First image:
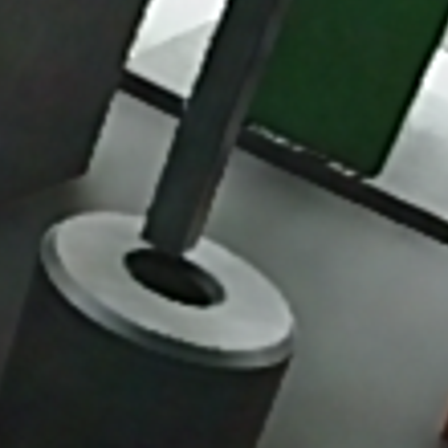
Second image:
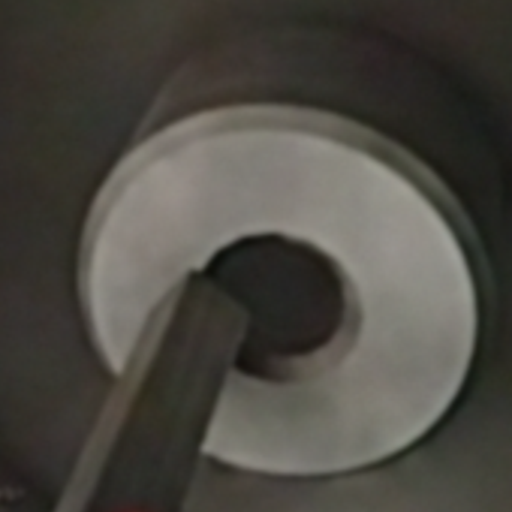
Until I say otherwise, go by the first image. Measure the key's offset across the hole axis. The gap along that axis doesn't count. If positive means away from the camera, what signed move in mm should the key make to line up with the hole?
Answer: -7.2 mm
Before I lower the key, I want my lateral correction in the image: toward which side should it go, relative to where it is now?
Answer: The right.
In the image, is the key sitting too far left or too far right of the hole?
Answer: Left
